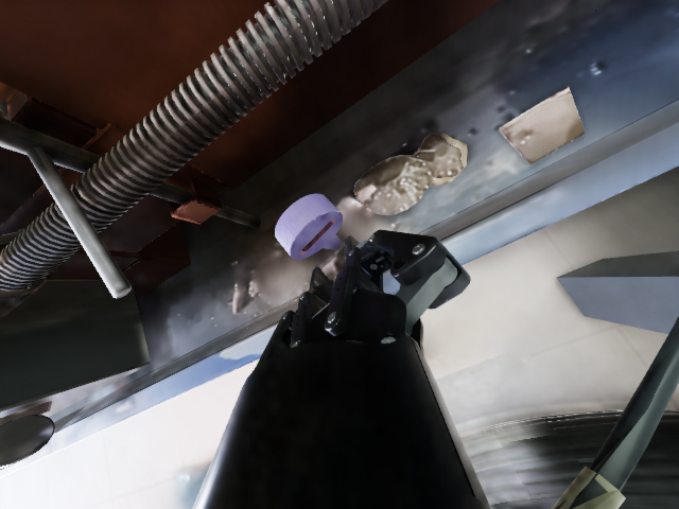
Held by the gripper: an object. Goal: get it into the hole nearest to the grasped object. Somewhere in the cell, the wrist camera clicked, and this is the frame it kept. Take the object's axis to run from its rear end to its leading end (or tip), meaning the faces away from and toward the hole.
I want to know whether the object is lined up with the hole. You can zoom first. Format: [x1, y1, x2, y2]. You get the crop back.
[280, 200, 390, 310]
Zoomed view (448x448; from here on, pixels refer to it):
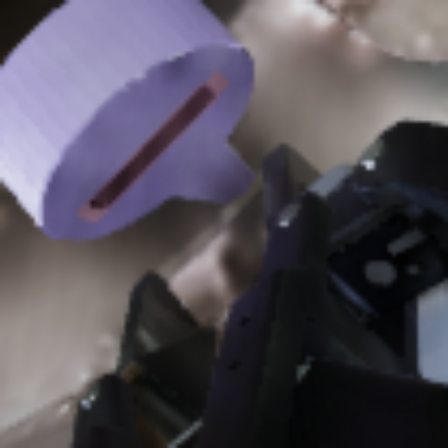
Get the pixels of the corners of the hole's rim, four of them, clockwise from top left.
[205, 82], [219, 93], [105, 210], [86, 205]
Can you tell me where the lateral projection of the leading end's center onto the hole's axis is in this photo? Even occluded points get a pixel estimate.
[222, 227]
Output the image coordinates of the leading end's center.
[226, 230]
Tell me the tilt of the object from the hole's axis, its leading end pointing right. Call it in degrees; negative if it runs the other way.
2
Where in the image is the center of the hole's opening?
[153, 148]
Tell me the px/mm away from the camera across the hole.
1.8
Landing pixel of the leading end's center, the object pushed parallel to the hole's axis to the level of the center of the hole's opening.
[158, 152]
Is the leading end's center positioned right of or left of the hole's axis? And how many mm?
Right, 0.3 mm
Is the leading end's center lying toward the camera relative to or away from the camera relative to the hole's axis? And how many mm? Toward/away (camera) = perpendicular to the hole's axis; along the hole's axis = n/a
Unclear from this view: probably between 4.0 mm toward and 6.0 mm away. A closer look or another angle would help.
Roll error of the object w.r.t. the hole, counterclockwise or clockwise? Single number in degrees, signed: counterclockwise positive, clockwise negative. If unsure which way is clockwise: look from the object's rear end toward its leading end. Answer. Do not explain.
9
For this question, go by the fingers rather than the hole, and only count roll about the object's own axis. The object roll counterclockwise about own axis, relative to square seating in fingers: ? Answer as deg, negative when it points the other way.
1
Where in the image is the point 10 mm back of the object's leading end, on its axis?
[253, 263]
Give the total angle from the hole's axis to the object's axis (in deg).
2 degrees
